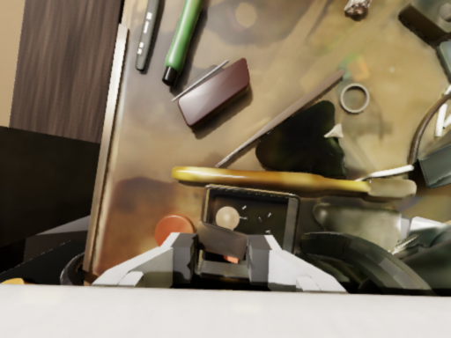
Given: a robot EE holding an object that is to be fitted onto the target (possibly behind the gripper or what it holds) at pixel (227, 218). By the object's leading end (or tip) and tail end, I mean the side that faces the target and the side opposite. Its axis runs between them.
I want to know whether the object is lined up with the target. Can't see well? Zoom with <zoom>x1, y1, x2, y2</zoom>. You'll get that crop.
<zoom>170, 170, 270, 270</zoom>
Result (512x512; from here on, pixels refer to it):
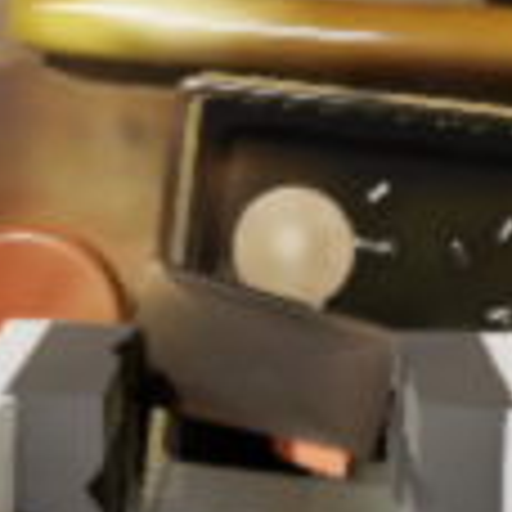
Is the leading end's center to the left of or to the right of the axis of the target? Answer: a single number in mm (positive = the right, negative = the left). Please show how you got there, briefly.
Leading end at (264,354), target at (293,249)
Gap along the axis ≈ 33.4 mm
Pushed straight on, it lands at (270,248)
Its miss has a component of 23.3 px to the left
Scale that way ≈ 6.12 px/mm
Offset = 23.3 / 6.12 = 3.8 mm
Final answer: -3.8
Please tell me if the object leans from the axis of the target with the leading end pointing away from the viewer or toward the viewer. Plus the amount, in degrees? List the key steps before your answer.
Leading end at (264,354)
10 mm back along its center line: (261,407)
If it were straight, that would be at (261,405)
The difference has a component of 2.0 px away from the viewer
At about 9.58 px/mm, that's 2.0 / 9.58 = 0.2 mm
Its tail end leans asin(0.2 / 10) = 1° that way, so its leading end points toward the viewer
Final answer: 1 degree toward
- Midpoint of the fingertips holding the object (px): (264,379)
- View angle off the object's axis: 29 degrees
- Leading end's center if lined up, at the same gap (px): (296,356)
